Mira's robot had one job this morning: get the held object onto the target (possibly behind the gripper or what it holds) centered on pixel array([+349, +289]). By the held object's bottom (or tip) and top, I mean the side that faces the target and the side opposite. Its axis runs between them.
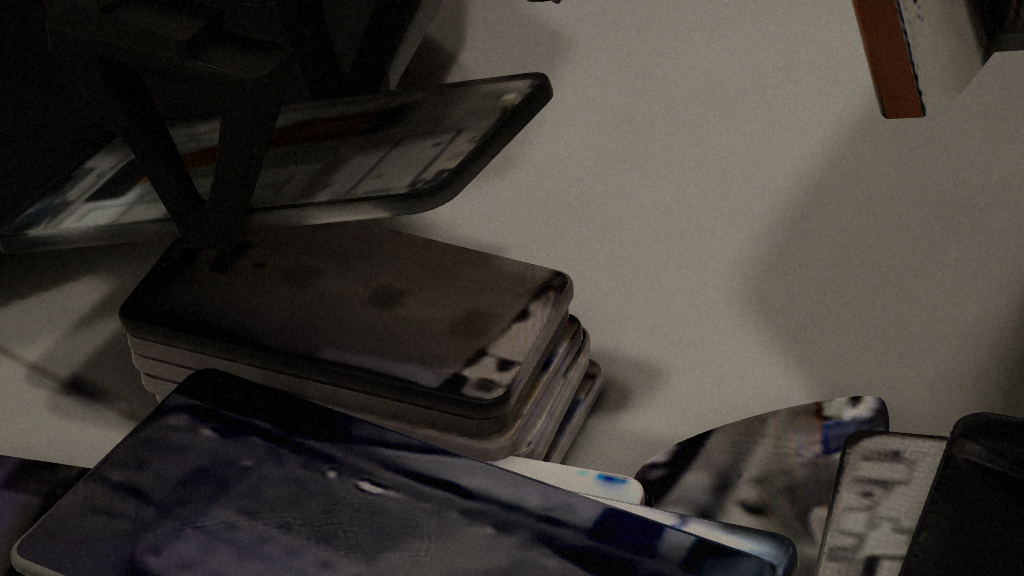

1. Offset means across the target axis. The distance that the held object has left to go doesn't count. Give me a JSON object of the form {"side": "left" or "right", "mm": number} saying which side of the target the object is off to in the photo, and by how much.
{"side": "left", "mm": 18}
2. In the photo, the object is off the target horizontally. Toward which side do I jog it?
The right side
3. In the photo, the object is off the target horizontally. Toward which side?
The left side
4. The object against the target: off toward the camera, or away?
away
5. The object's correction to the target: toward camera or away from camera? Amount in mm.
Toward camera, 10 mm.
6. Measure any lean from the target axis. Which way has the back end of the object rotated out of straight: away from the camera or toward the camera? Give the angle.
Away from the camera, 10°
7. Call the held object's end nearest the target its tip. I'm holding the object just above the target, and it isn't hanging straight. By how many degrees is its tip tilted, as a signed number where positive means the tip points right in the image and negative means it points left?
14°
